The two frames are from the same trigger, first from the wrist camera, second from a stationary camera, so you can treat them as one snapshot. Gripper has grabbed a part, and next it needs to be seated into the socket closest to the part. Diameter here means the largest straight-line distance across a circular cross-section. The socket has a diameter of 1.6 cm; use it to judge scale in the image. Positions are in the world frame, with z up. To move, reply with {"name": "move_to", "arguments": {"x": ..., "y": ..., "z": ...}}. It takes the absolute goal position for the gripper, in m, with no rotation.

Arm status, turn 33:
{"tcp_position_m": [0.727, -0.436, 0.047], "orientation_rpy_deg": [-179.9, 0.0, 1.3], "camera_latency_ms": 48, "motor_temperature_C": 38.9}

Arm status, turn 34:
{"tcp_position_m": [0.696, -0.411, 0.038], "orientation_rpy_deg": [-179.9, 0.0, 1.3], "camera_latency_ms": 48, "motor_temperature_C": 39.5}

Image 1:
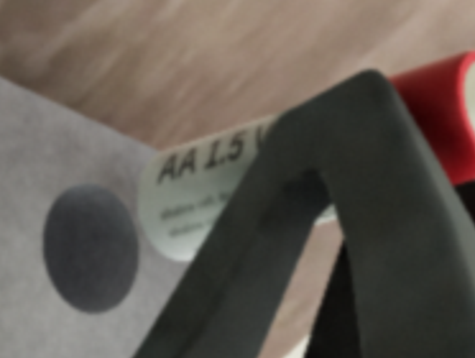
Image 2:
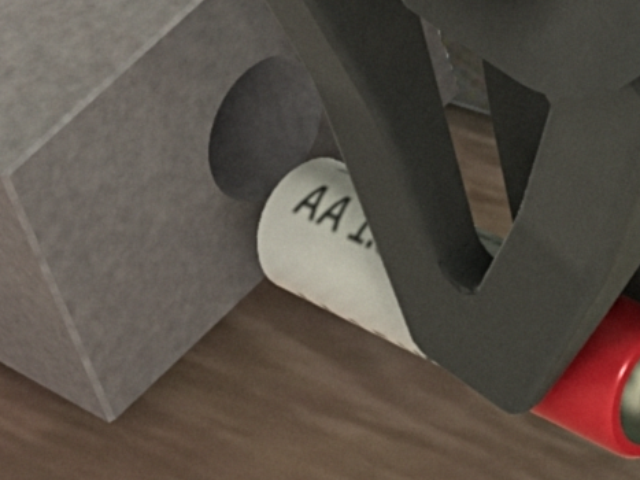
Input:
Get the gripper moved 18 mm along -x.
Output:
{"name": "move_to", "arguments": {"x": 0.678, "y": -0.411, "z": 0.038}}
